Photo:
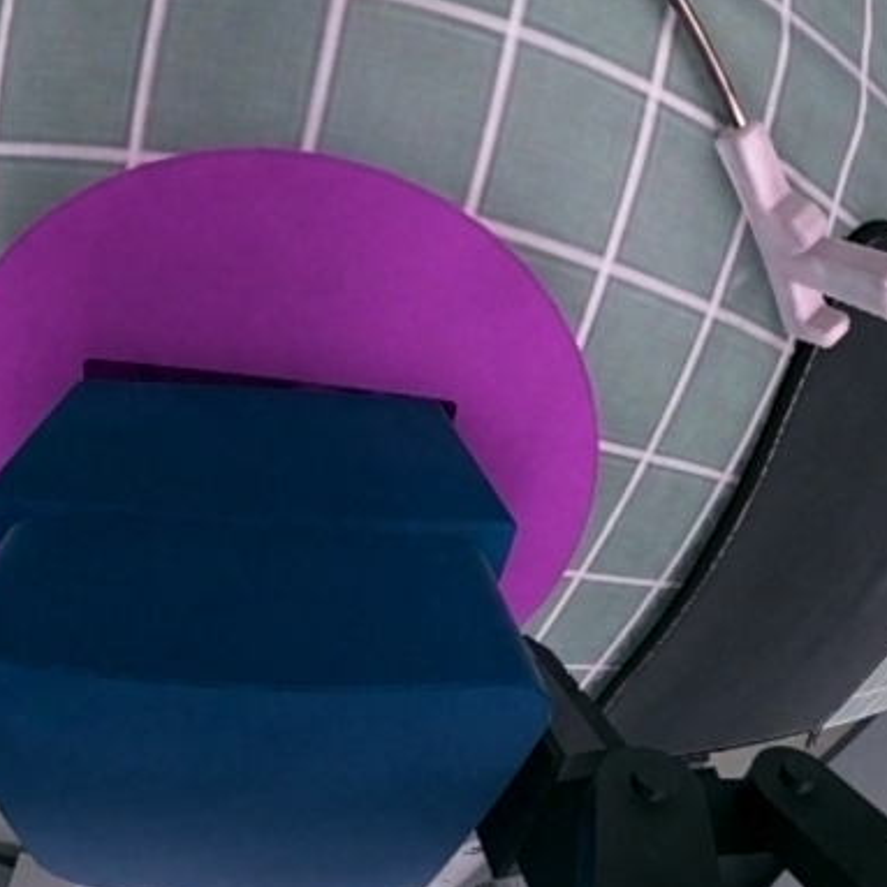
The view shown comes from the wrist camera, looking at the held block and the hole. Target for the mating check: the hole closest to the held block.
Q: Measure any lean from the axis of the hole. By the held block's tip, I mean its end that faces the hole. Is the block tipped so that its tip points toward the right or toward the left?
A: Its tip points toward the left.
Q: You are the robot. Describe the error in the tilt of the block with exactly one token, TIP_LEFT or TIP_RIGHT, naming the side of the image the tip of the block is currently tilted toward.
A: TIP_LEFT
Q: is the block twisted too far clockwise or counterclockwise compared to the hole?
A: counterclockwise
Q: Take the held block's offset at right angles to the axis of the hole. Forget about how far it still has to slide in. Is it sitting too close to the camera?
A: Yes
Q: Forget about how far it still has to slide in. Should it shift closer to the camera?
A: No
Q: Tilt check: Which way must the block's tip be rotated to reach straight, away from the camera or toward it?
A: The tip must be rotated 4° toward the camera.
